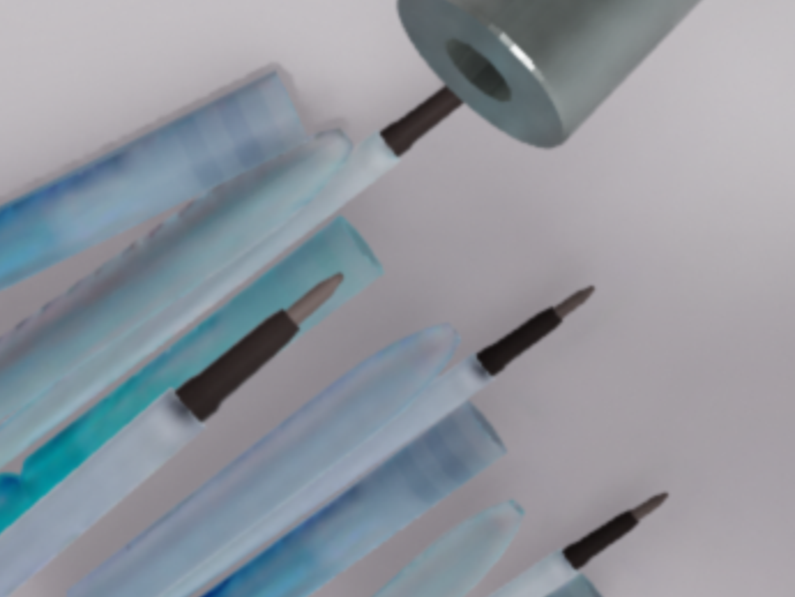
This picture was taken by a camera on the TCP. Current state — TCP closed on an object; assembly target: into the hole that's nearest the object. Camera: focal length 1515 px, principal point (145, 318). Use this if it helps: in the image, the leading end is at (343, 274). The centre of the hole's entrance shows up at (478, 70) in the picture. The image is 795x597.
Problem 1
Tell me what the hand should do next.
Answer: Swing the object's tail end 5° to the right and 7° nearer to the camera, pivoting on its leading end. Move the object 0.46 cm to the left. Then guide it straight in.
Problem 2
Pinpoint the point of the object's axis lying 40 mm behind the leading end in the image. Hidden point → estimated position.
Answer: (50, 525)
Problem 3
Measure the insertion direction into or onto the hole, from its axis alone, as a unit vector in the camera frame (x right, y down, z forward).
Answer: [0.70, -0.71, 0.05]
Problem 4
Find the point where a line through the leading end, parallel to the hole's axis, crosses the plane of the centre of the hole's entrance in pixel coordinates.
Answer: (511, 100)
